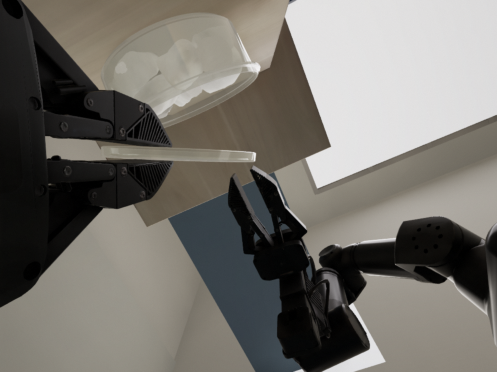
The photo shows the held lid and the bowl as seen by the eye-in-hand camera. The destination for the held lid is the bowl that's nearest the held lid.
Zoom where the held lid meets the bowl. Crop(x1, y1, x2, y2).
crop(40, 0, 350, 310)
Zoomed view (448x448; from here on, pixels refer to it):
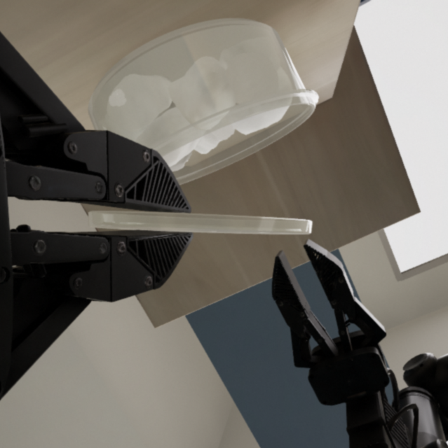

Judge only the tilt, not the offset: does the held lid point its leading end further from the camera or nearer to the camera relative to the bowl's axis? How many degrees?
Further, 2°

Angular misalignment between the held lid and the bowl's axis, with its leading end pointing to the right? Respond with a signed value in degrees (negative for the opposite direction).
27

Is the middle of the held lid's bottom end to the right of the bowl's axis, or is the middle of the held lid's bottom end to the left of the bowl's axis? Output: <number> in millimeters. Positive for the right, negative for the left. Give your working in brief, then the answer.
Leading end at (208, 216), bowl at (221, 153)
Gap along the axis ≈ 35.9 mm
Pushed straight on, it lands at (185, 171)
Its miss has a component of 39.7 px to the left
Scale that way ≈ 1.4 px/mm
Offset = 39.7 / 1.4 = 28.4 mm
=> -28.4

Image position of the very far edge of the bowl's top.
(222, 167)

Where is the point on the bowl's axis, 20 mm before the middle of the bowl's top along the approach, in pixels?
(233, 180)

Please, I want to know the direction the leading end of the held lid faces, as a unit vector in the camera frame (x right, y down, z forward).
[0.04, -0.99, -0.12]

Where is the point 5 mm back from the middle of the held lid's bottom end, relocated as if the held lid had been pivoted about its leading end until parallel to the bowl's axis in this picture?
(212, 223)
